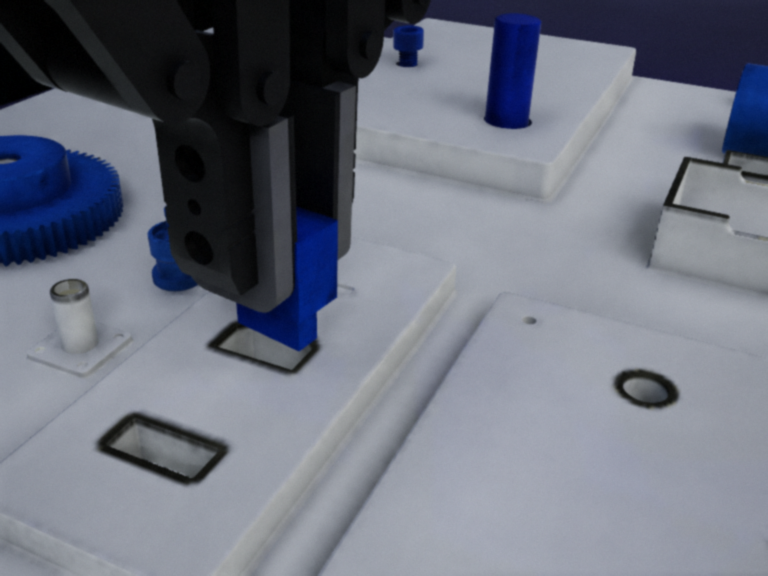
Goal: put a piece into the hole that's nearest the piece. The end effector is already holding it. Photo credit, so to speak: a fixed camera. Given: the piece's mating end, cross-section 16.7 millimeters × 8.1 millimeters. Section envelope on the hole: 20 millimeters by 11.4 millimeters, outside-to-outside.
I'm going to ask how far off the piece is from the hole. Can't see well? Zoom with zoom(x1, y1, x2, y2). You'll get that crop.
zoom(210, 240, 440, 470)
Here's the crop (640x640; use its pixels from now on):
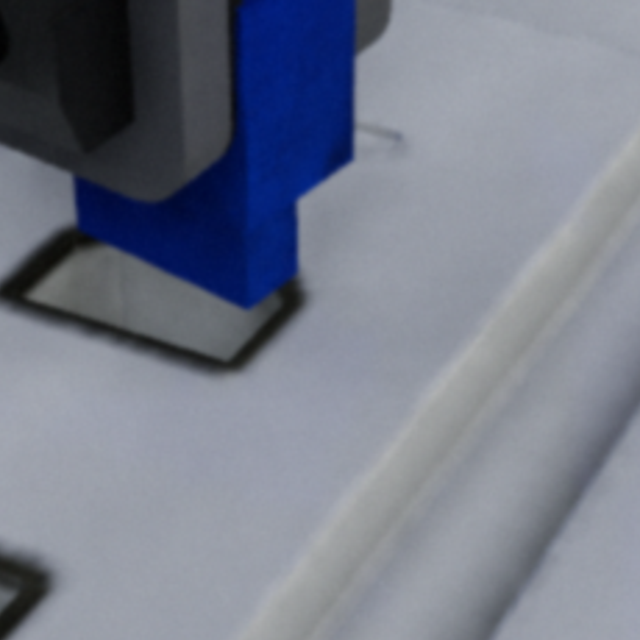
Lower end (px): [195, 245]
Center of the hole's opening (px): [157, 288]
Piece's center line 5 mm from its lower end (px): [193, 189]
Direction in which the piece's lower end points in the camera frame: [-0.03, 0.85, 0.52]
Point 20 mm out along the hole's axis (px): [144, 75]
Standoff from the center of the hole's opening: 11.3 mm
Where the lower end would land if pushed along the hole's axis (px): [201, 365]
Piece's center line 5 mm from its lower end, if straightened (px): [192, 189]

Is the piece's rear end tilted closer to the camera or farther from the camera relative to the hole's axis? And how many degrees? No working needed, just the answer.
Farther, 1 degree

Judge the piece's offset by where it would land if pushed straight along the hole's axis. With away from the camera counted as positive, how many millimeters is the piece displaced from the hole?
-10.5 mm

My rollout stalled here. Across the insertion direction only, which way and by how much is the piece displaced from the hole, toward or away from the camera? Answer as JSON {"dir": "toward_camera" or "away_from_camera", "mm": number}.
{"dir": "toward_camera", "mm": 10.5}

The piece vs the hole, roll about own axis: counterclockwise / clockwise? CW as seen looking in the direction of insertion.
Clockwise

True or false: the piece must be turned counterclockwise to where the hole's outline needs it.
True
